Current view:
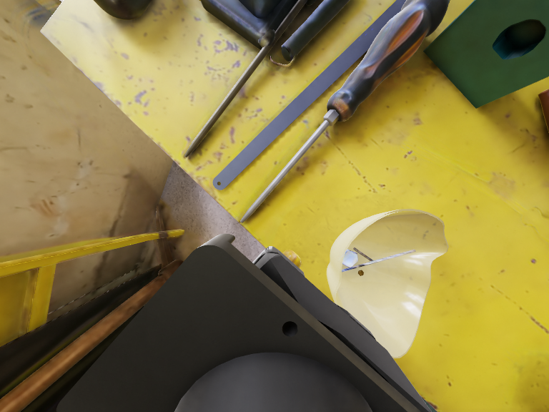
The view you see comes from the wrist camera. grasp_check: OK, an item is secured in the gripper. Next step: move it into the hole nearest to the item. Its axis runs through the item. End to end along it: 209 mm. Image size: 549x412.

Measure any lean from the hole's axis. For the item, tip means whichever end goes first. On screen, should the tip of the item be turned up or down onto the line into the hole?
down
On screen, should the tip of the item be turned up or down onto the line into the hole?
down
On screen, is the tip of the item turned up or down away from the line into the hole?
up
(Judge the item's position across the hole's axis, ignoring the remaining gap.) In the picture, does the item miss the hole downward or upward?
It misses downward in the picture.
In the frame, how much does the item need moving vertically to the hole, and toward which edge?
1.5 mm, toward the top edge
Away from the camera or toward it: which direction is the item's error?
Away from the camera.
